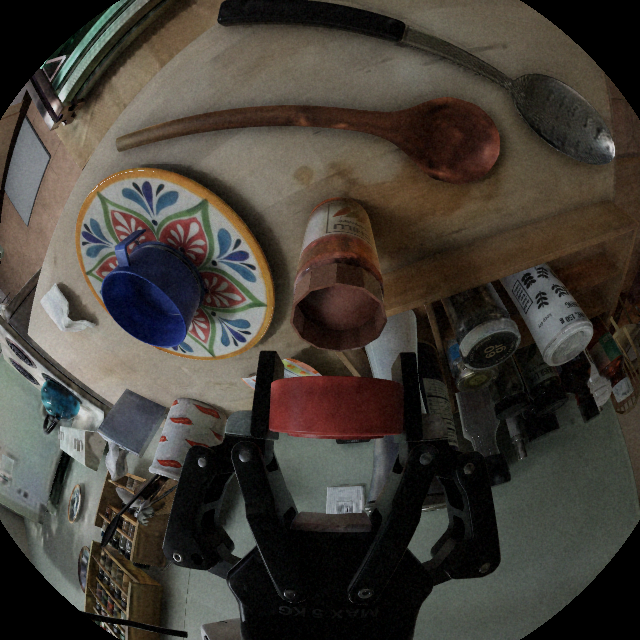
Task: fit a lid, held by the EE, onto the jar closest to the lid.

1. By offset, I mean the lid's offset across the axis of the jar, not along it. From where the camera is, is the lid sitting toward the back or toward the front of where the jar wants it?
back
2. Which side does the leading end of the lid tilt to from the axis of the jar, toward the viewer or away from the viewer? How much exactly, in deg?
Toward, 20°
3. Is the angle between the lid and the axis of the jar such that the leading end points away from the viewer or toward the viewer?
Toward
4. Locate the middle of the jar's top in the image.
(338, 322)
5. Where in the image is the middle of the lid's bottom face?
(337, 389)
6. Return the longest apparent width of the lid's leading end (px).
133 px
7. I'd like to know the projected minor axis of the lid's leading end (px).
22 px
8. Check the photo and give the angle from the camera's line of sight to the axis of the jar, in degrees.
46°
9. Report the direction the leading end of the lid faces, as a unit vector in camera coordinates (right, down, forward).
[0.04, -0.91, 0.41]
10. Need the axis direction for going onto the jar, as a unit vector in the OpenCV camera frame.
[0.06, -0.71, 0.70]
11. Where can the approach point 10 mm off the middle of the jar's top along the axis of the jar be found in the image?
(338, 337)
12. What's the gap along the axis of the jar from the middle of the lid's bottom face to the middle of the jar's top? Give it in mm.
37.2 mm
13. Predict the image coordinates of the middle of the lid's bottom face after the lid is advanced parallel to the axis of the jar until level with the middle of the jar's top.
(338, 325)
